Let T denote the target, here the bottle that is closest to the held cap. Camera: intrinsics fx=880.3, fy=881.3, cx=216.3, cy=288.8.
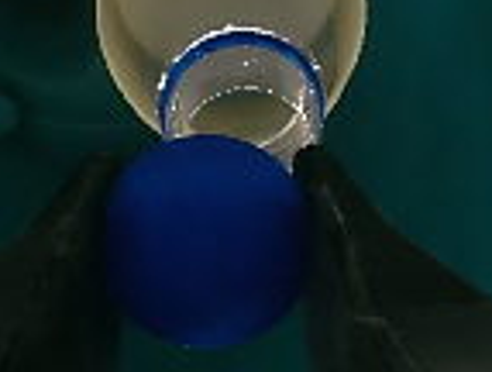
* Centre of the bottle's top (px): [245, 148]
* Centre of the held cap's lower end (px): [206, 224]
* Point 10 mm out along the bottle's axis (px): [248, 178]
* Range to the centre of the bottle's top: 15.5 cm
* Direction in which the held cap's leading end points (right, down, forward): [-0.02, -0.57, 0.82]
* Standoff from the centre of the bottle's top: 23 mm
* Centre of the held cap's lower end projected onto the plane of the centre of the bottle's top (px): [203, 149]
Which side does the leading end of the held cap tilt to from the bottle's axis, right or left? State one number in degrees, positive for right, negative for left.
0
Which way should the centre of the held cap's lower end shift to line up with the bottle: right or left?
Right
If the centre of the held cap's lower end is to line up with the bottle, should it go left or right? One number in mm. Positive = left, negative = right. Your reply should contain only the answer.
-7
